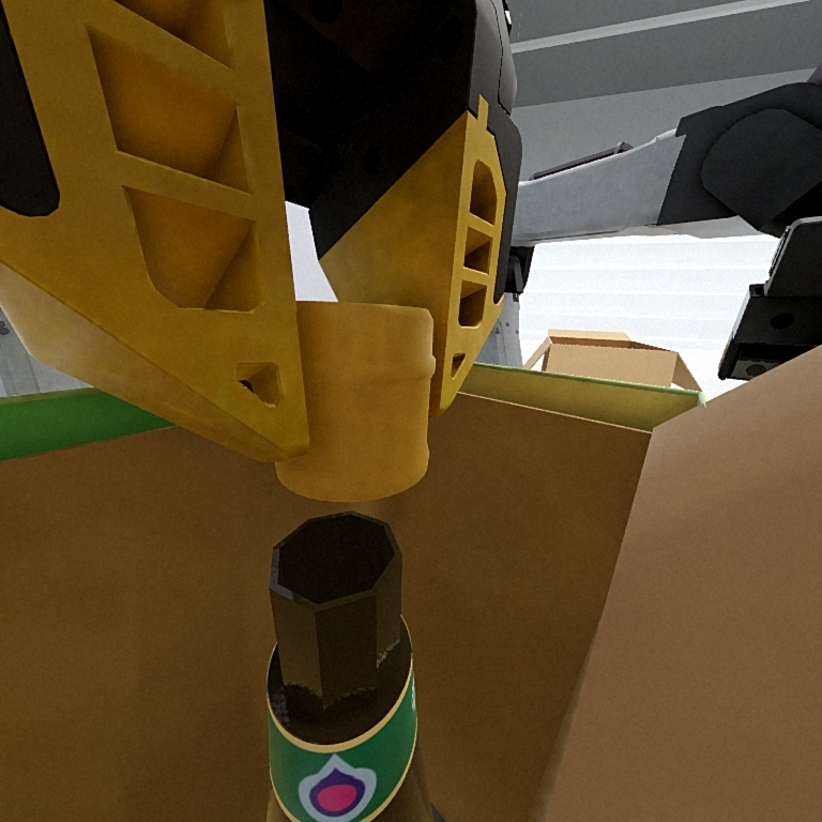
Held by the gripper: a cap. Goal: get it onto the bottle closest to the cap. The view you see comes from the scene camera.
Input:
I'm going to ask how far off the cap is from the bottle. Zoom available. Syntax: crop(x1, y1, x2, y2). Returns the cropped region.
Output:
crop(100, 290, 590, 780)
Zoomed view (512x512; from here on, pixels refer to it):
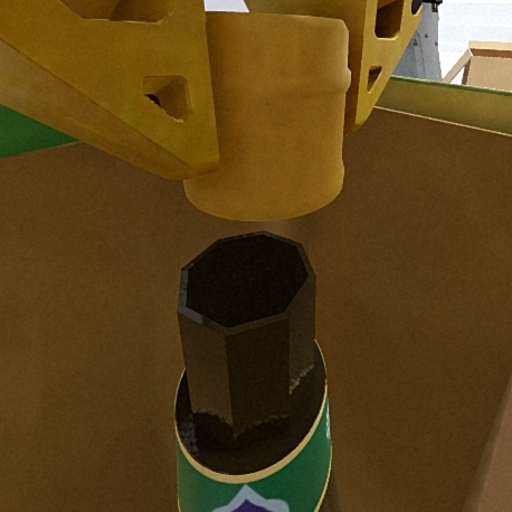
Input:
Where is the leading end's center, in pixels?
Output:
(267, 177)
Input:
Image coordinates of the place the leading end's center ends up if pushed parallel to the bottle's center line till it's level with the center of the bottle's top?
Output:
(268, 241)
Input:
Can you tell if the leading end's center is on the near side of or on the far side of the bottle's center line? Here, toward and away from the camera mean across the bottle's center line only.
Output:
far side
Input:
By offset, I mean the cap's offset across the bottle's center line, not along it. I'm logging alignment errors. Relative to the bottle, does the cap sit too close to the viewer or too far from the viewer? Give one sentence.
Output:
It sits too far from the viewer.
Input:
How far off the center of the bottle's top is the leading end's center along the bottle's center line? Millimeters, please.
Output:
16.9 mm
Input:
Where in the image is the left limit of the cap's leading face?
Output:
(185, 182)
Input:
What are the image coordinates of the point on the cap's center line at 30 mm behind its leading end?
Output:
(265, 38)
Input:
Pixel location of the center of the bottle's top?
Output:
(248, 271)
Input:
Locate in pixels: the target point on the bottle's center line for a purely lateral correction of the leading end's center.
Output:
(244, 200)
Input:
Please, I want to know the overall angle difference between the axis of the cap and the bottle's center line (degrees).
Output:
1 degree
